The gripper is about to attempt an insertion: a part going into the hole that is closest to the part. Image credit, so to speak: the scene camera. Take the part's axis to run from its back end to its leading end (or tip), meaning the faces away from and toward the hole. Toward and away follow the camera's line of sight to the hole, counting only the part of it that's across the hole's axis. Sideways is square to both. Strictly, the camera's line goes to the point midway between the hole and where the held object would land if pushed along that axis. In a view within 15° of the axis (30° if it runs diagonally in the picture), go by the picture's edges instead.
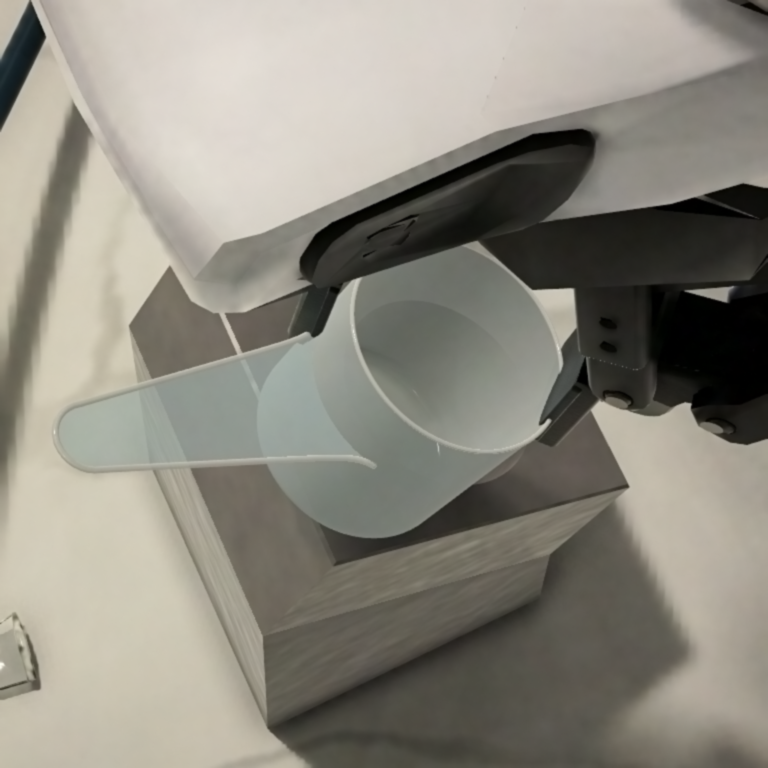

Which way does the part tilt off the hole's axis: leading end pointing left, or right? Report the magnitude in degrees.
left, 3.0°

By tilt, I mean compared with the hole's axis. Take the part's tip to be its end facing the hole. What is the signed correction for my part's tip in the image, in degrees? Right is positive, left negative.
3.0°

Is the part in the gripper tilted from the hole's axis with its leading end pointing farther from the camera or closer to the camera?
farther

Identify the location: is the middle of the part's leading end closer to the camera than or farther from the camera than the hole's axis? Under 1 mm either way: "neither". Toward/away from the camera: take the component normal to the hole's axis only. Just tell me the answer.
closer

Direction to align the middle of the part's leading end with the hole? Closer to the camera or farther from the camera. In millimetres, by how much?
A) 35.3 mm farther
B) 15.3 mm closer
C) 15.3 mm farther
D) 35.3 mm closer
A
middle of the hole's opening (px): [439, 390]
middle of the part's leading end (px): [349, 443]
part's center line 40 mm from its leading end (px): [441, 358]
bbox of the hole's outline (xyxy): [344, 301, 531, 484]
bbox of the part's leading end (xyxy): [253, 349, 441, 540]
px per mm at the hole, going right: 4.4
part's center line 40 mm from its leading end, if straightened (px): [436, 348]
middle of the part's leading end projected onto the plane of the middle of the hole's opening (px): [333, 460]
